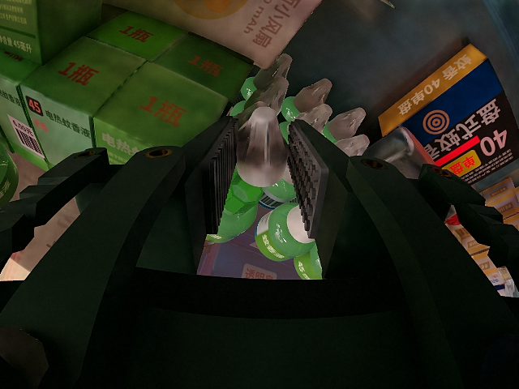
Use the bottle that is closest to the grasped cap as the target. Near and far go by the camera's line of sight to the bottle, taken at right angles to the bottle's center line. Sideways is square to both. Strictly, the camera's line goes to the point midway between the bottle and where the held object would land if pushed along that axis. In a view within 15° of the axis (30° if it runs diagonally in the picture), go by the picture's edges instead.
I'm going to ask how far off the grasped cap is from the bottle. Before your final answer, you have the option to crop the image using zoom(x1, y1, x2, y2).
zoom(200, 80, 370, 250)
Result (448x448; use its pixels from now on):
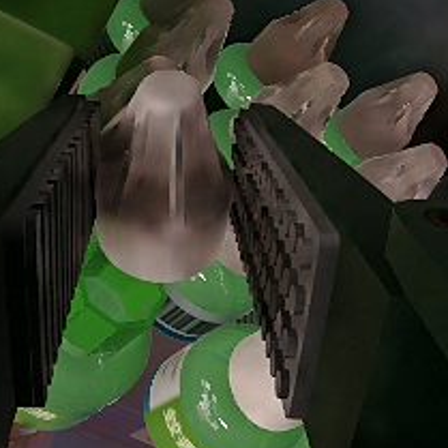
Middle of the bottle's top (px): (122, 283)
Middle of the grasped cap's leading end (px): (161, 226)
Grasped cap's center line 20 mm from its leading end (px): (165, 164)
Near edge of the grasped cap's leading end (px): (123, 272)
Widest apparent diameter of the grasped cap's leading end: 130 px
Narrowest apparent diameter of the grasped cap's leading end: 107 px
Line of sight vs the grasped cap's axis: 34 degrees
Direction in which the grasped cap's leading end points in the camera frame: [-0.03, 0.46, 0.89]
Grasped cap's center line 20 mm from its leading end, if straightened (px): (213, 174)
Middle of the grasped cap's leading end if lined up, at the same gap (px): (146, 260)
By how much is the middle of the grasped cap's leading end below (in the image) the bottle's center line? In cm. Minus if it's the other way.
-0.28
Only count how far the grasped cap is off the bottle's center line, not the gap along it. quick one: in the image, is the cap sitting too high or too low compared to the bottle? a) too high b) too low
a
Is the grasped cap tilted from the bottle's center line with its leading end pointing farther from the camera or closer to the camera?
Farther
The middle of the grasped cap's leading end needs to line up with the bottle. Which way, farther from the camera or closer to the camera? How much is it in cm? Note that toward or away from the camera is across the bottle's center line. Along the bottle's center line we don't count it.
0.93 cm closer
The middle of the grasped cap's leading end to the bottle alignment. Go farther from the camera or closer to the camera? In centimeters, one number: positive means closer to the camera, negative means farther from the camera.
0.93
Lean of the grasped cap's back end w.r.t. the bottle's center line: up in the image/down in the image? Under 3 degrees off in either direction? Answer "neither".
Up
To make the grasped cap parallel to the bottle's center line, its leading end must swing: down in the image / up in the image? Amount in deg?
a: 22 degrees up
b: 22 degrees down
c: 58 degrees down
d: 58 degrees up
a
